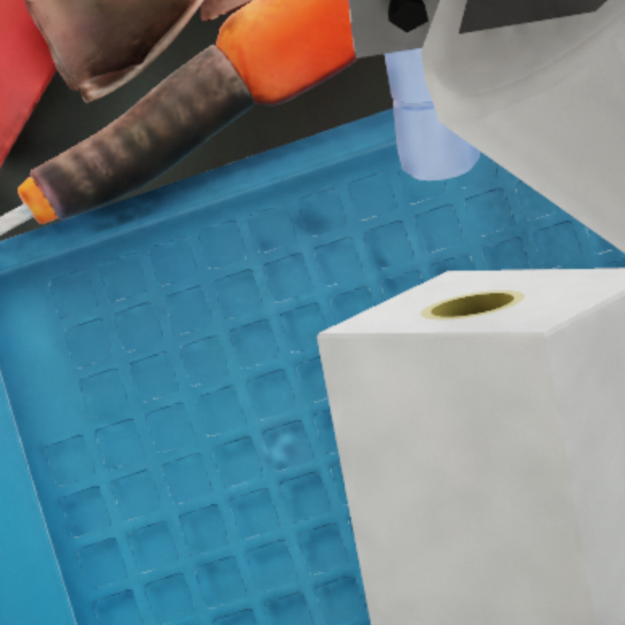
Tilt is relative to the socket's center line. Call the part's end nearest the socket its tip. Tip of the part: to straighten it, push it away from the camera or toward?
Toward
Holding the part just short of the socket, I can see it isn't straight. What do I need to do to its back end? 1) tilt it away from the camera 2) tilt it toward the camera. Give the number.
1
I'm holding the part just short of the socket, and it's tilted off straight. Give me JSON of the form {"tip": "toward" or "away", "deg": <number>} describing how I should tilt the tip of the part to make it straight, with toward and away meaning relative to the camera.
{"tip": "toward", "deg": 8}
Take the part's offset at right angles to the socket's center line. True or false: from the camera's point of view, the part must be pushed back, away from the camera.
True
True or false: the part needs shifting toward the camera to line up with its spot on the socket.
False
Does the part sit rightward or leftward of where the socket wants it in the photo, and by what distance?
Leftward, 0.8 mm
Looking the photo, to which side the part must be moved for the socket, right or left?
Right
